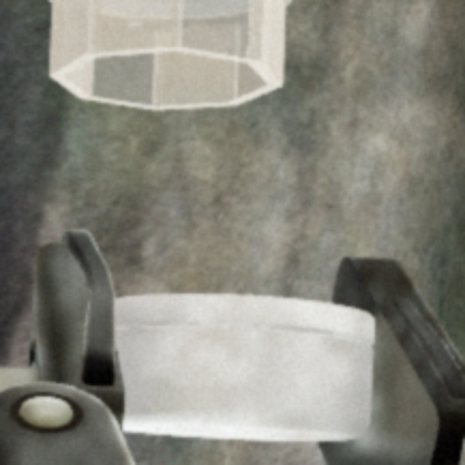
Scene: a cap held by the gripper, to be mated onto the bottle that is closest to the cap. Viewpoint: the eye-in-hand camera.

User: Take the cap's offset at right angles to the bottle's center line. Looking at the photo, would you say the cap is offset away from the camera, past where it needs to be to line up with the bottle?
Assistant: Yes
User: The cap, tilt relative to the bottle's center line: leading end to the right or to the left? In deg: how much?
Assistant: 0.7° right
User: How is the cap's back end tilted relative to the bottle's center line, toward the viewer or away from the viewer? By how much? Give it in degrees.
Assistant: 0.2° away
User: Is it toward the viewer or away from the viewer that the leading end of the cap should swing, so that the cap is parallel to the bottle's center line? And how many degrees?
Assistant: 0.2° away
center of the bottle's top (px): (166, 81)
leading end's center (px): (231, 313)
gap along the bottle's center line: 22.6 mm
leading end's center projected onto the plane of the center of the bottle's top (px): (238, 96)
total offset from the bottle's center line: 9.0 mm
